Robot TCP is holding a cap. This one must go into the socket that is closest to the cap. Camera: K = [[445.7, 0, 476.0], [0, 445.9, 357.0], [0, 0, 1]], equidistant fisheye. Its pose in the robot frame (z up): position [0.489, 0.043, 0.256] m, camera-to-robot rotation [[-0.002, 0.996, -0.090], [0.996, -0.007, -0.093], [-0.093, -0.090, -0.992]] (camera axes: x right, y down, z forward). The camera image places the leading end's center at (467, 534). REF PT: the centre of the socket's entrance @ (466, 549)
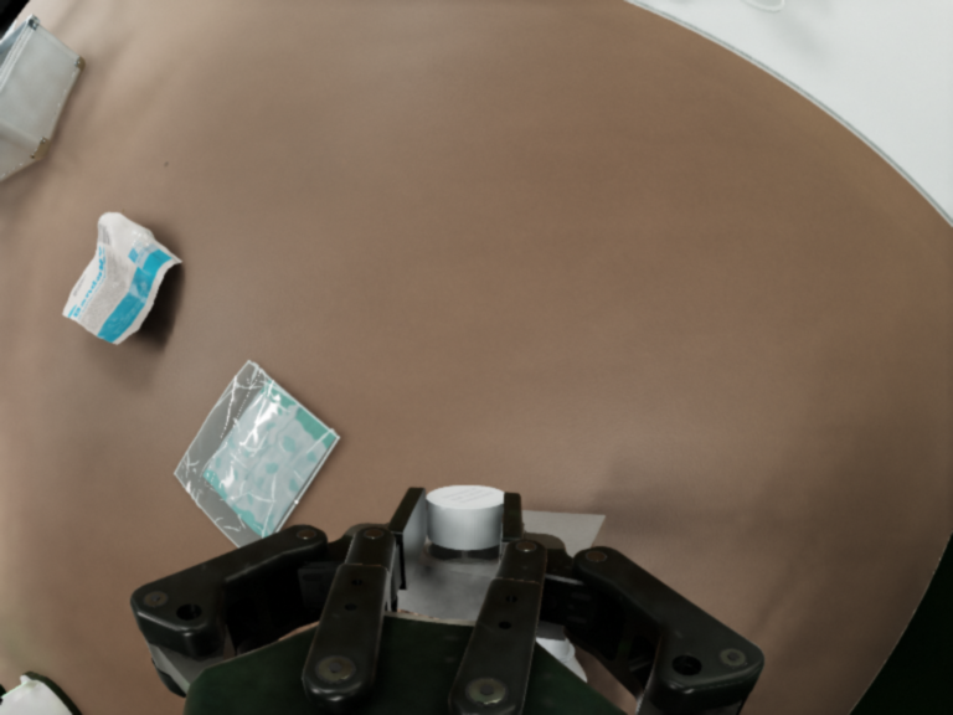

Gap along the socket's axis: 8.9 mm
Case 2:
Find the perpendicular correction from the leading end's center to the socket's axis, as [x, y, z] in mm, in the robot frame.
[0.0, -1.4, -8.3]
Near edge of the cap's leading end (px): (467, 550)
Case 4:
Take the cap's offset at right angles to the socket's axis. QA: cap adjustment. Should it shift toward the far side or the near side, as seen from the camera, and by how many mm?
Far side, 8.5 mm
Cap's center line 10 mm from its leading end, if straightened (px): (467, 509)
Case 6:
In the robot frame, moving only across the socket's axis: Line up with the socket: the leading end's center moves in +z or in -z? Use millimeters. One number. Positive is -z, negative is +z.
8.3
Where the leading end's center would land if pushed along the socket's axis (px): (467, 556)
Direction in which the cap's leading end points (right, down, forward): [0.00, 1.00, -0.03]
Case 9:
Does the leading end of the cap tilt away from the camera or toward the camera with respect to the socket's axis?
Away
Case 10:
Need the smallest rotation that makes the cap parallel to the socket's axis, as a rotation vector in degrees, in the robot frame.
[0, -4, 1]
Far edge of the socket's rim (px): (466, 537)
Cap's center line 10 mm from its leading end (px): (467, 509)
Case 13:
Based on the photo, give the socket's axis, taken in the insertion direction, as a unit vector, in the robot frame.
[1.00, 0.00, 0.00]
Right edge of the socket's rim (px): (505, 548)
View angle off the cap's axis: 69°
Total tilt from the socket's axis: 4°
